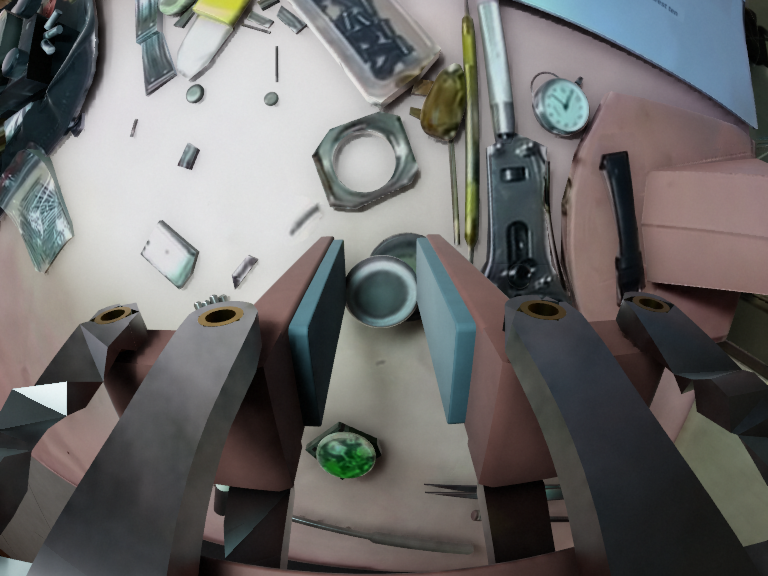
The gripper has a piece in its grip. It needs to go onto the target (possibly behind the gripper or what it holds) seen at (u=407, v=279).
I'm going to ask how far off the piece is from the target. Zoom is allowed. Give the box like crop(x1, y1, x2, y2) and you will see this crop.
crop(210, 140, 490, 420)
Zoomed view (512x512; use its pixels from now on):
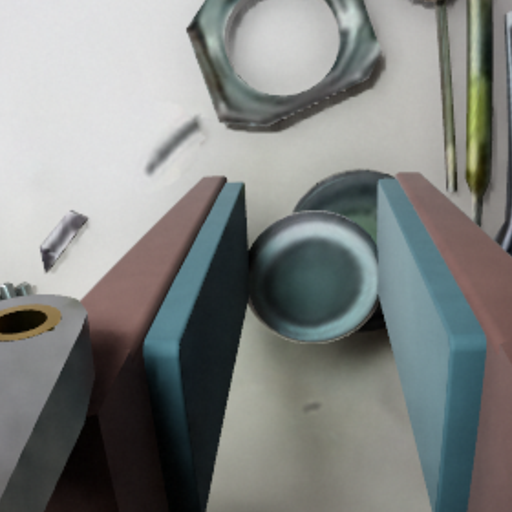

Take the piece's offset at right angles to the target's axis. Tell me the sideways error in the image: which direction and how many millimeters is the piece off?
Left, 9.7 mm

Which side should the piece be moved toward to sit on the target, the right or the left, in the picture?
right

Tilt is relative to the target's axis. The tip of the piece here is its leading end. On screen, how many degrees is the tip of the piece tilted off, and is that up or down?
7°, up
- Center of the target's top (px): (362, 254)
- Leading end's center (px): (313, 276)
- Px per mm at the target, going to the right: 5.0
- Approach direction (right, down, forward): [-0.01, -0.22, 0.98]

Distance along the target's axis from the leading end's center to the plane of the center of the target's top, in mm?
Can't tell exactly from nearly end-on: roughly 16 to 30 mm. A look from the side would settle it.
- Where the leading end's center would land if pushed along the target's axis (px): (313, 254)
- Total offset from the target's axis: 9.7 mm
